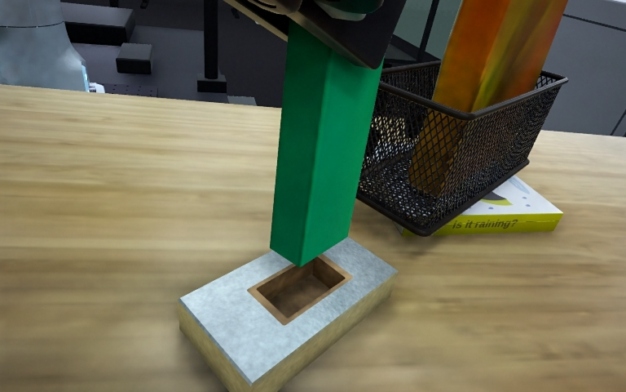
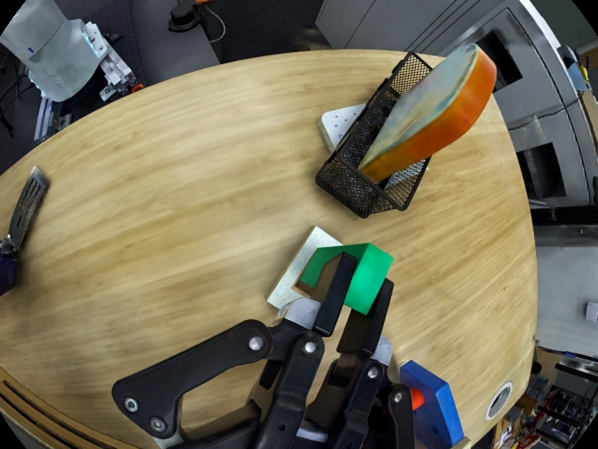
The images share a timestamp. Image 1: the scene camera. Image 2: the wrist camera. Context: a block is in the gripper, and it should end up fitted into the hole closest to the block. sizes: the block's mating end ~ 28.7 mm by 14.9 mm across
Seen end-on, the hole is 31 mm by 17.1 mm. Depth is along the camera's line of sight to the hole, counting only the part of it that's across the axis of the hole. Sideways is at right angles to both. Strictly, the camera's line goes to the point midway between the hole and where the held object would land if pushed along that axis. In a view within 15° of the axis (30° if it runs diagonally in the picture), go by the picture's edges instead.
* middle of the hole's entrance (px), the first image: (302, 283)
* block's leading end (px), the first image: (310, 242)
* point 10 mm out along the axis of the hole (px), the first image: (305, 263)
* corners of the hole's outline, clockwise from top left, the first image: (255, 288), (314, 254), (346, 278), (287, 318)
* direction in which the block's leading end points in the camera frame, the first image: [-0.13, 0.87, 0.48]
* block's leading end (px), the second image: (316, 268)
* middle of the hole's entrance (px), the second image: (312, 276)
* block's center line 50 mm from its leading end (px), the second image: (338, 272)
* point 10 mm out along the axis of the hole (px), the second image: (315, 277)
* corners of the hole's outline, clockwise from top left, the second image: (314, 255), (330, 265), (310, 296), (294, 286)
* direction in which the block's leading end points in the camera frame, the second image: [-0.19, 0.12, 0.98]
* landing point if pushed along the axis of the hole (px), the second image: (312, 266)
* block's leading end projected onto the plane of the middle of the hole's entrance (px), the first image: (305, 268)

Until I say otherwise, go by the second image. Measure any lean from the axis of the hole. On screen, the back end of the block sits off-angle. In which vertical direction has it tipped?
Up

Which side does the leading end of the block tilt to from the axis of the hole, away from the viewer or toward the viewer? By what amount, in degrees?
away, 2.6°

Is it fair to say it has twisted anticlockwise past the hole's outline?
Yes

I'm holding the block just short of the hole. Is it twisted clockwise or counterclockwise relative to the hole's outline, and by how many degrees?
Counterclockwise, 3.9 degrees.

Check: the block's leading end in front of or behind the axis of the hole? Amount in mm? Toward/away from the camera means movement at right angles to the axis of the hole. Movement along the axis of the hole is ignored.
in front, 4.3 mm

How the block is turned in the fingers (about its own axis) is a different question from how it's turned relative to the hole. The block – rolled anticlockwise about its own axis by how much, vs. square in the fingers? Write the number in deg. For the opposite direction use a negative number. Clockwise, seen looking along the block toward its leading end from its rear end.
+1.3
